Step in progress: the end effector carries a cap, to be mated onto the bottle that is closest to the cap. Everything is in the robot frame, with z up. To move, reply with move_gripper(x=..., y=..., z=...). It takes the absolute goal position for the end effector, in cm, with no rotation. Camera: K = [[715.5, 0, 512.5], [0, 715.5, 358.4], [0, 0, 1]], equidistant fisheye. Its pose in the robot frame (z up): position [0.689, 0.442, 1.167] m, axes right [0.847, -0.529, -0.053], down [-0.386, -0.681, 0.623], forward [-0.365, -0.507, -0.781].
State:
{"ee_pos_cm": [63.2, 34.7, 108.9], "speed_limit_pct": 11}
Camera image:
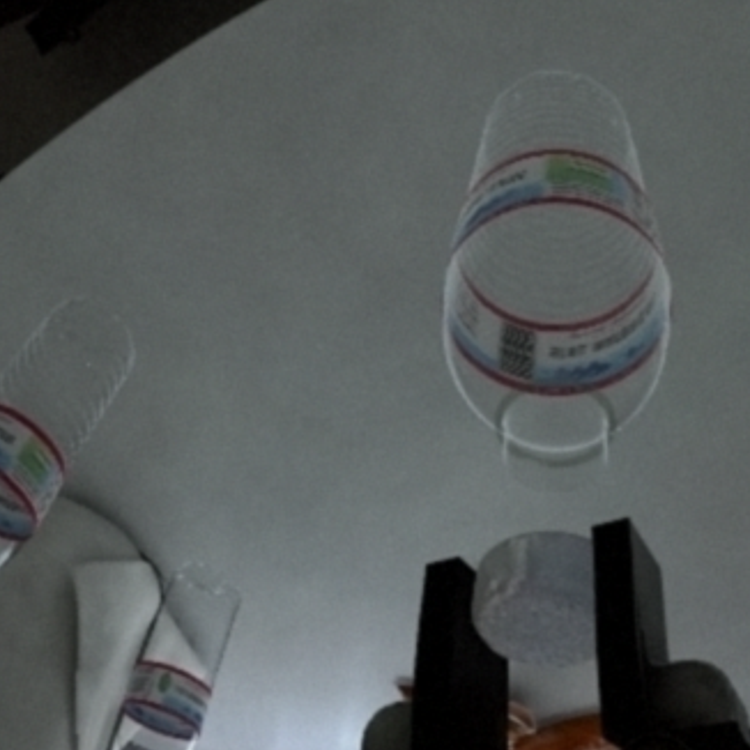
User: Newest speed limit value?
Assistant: 11%
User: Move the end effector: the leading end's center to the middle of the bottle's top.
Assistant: move_gripper(x=63.3, y=34.9, z=105.9)
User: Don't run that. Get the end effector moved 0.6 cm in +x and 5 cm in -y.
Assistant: move_gripper(x=63.8, y=29.7, z=108.9)
